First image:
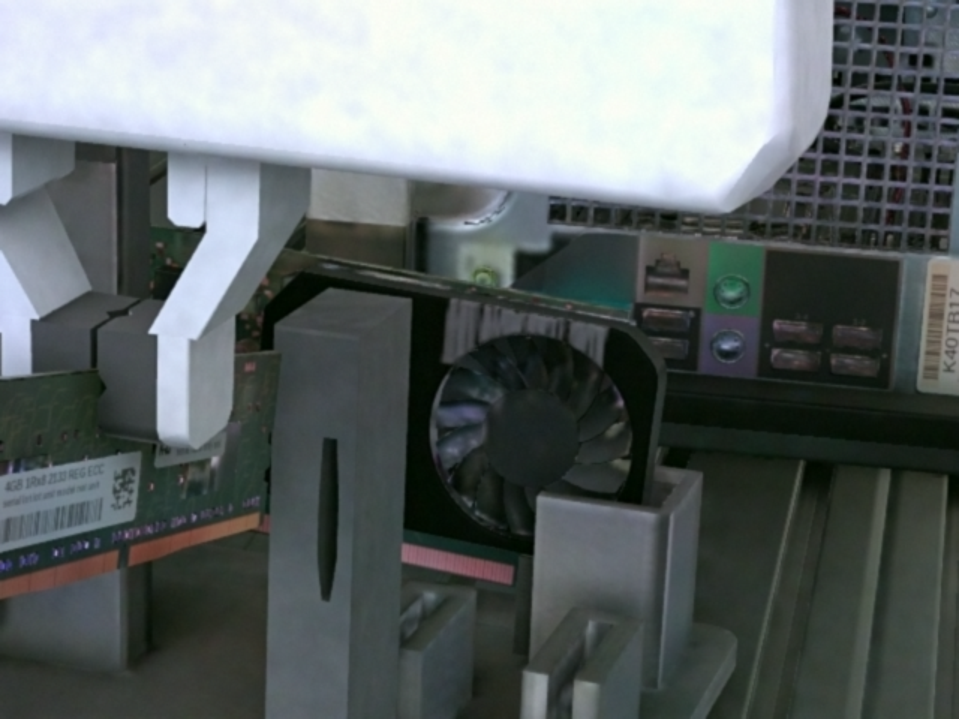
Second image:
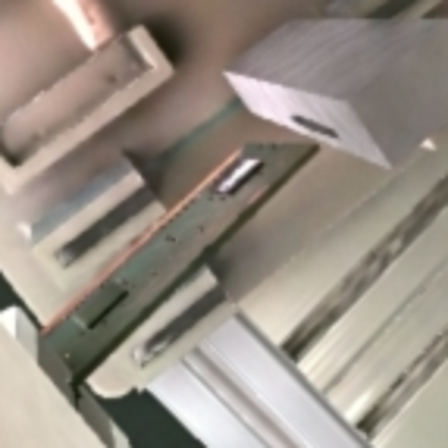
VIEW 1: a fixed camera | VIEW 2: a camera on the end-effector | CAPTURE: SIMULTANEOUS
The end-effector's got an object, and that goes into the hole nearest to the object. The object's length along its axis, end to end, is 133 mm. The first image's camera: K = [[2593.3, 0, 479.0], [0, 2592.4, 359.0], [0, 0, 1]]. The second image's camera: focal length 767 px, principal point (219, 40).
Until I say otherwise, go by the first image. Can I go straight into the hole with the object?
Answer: Not yet. Swing the object's back end 13.7° toward the bottom of the picture, pivoting on its leading end. Move the object 6.0 mm to the right and 18.8 mm toward the bottom of the picture. Then push it straight in.
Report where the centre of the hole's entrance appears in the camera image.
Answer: (328, 520)
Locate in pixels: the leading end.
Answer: (269, 438)
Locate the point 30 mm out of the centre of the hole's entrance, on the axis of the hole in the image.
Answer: (263, 578)
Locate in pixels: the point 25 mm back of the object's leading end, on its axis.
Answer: (216, 448)
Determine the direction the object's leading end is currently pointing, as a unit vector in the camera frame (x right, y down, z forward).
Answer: [0.27, -0.04, 0.96]
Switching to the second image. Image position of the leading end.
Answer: (280, 145)
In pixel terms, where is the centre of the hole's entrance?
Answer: (312, 125)
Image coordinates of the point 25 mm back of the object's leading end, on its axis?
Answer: (194, 226)
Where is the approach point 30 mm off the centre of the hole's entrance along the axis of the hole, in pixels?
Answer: (210, 203)
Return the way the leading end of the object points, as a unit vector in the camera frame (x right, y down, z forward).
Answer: [0.71, -0.58, 0.40]
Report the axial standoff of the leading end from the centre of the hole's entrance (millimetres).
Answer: 12.0 mm
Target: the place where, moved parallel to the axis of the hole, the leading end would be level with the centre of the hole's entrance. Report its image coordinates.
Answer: (324, 110)
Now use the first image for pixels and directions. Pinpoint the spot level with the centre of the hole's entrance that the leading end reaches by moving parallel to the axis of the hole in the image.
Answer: (295, 418)
